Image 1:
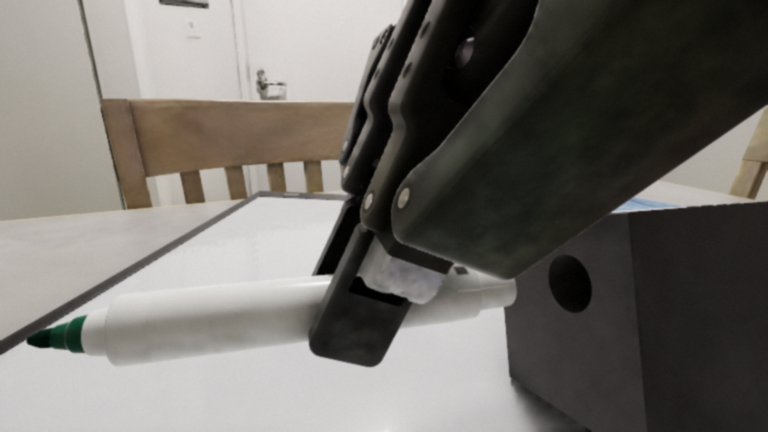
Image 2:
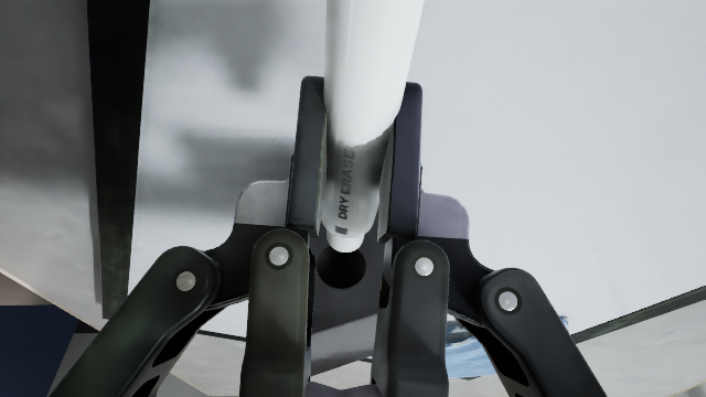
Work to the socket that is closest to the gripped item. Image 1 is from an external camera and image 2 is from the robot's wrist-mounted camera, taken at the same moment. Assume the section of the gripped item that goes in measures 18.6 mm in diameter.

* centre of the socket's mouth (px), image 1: (568, 283)
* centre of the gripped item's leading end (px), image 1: (506, 285)
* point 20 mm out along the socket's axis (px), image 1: (519, 289)
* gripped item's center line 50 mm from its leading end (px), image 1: (361, 302)
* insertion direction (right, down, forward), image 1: [0.97, -0.06, 0.25]
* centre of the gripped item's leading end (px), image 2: (345, 237)
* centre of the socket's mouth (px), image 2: (341, 265)
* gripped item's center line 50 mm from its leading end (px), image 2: (357, 140)
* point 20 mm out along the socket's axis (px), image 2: (343, 240)
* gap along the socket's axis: 25 mm
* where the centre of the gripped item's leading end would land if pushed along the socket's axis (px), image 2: (342, 269)
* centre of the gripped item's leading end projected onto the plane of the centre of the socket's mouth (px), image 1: (568, 277)
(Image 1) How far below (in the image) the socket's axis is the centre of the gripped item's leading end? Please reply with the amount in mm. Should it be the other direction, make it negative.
-2
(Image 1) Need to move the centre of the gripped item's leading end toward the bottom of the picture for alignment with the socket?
yes
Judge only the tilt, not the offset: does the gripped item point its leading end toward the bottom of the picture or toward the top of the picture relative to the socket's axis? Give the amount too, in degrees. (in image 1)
down, 1°
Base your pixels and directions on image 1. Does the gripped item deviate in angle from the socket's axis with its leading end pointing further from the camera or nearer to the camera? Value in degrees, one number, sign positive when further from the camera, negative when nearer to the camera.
-1
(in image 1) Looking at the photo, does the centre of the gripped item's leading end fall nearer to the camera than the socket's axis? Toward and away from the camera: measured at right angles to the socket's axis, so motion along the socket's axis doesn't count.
yes
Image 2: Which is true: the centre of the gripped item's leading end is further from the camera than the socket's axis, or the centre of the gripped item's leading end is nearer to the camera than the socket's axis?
nearer
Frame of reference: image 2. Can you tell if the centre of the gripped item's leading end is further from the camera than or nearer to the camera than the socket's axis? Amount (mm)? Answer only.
nearer, 2 mm
